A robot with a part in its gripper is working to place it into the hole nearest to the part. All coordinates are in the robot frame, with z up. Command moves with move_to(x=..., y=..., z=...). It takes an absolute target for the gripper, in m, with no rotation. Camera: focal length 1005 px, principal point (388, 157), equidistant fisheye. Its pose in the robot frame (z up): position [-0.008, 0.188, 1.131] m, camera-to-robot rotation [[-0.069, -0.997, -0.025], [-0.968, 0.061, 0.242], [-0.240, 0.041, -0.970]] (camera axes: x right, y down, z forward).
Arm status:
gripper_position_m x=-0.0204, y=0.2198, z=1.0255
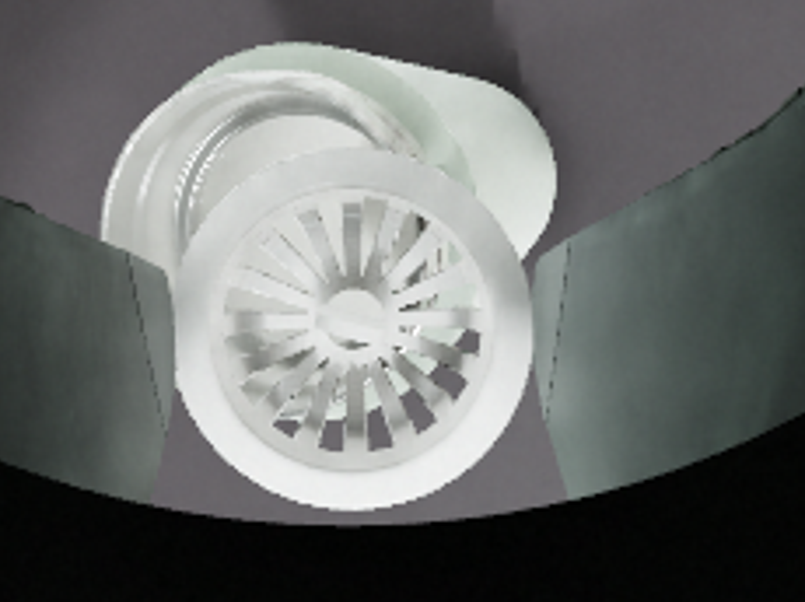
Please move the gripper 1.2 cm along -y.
move_to(x=-0.0204, y=0.2078, z=1.0255)
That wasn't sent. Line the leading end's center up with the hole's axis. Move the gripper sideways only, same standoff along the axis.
move_to(x=-0.0115, y=0.2359, z=1.0255)
